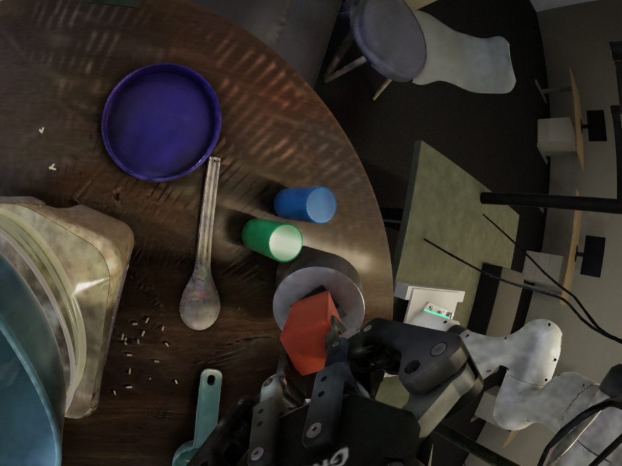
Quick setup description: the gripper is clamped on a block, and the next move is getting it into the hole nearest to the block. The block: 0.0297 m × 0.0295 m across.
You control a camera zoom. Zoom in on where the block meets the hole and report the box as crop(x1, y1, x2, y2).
crop(220, 240, 370, 390)
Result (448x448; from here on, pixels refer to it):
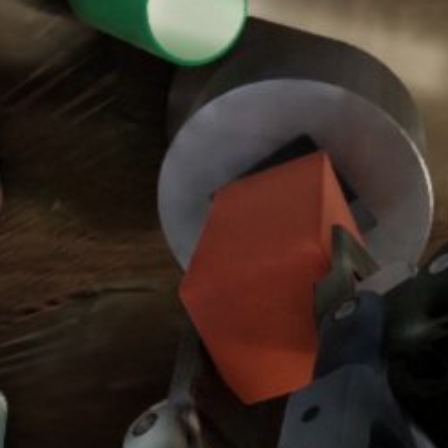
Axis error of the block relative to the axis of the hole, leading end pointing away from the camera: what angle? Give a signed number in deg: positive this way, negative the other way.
+6
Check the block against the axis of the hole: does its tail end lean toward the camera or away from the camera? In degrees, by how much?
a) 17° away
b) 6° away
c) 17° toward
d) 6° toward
d
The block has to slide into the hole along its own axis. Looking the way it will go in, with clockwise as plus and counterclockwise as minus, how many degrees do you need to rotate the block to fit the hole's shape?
-15°
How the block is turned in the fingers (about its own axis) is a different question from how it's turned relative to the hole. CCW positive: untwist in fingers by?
+14°
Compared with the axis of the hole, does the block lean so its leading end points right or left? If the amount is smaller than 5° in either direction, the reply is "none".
none
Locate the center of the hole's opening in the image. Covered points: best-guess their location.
(293, 210)
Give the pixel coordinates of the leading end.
(291, 218)
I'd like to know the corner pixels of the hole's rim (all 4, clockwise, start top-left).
(206, 196), (305, 130), (380, 224), (282, 284)
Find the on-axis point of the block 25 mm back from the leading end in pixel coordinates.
(285, 258)
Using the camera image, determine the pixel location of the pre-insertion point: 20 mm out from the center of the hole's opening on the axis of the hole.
(285, 248)
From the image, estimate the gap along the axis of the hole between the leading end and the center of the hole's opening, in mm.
4.2 mm
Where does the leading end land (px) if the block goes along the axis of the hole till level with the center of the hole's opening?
(292, 210)
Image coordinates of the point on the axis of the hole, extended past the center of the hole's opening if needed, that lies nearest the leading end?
(291, 218)
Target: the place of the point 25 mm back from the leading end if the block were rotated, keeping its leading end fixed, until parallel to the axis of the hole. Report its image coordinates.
(281, 267)
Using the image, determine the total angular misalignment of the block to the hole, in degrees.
6°
